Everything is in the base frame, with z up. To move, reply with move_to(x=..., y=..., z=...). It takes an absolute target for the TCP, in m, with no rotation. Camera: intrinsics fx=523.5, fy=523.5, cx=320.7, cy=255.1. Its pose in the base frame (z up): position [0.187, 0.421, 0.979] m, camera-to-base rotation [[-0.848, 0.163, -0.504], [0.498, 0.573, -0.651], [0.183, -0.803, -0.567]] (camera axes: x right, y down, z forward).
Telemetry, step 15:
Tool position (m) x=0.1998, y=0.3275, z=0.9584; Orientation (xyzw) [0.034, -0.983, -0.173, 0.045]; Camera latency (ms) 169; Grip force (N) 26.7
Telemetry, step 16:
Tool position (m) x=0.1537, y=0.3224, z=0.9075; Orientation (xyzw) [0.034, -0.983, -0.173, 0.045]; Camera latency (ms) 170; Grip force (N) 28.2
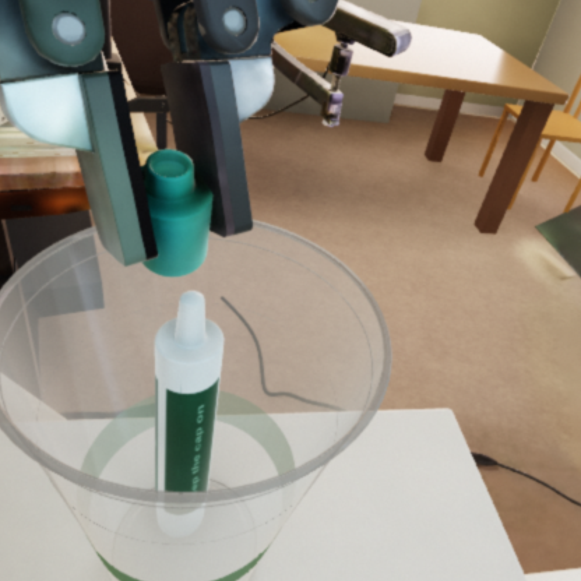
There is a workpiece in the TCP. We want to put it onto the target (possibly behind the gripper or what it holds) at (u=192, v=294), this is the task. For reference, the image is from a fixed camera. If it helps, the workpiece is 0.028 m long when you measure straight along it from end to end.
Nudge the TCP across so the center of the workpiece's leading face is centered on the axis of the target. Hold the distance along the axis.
move_to(x=0.1512, y=0.3312, z=0.9075)

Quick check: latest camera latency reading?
170 ms

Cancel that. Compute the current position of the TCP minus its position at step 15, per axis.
x=-0.0461, y=-0.0051, z=-0.0509
